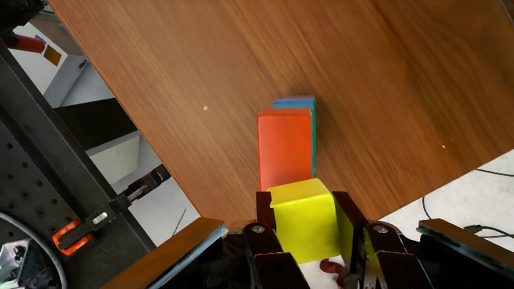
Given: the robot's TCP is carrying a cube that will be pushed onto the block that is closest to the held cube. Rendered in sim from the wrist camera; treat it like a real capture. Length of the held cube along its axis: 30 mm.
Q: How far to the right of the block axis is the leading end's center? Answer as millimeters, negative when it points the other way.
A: 9
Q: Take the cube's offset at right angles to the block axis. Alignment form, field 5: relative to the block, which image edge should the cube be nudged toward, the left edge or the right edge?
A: Left edge
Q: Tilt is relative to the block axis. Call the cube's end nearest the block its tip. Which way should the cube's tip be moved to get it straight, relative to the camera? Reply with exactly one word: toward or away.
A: toward
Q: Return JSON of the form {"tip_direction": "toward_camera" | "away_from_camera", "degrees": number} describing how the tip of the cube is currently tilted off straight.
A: {"tip_direction": "away_from_camera", "degrees": 6}
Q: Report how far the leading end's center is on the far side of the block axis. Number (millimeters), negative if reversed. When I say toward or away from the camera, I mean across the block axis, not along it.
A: 17
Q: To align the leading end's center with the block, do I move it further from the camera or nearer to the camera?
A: nearer
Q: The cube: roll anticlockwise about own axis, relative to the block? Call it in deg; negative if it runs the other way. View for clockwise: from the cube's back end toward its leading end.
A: 9
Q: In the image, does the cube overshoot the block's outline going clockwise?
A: No.
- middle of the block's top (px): (284, 168)
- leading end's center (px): (297, 209)
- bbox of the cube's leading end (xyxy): [264, 177, 328, 240]
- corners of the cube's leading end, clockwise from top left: (264, 187), (319, 177), (328, 230), (275, 240)
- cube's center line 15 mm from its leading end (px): (301, 219)
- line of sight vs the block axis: 17°
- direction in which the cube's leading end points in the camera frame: [-0.02, -0.14, 0.99]
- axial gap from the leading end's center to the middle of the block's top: 14 mm
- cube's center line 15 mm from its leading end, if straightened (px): (296, 221)
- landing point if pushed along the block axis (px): (297, 198)
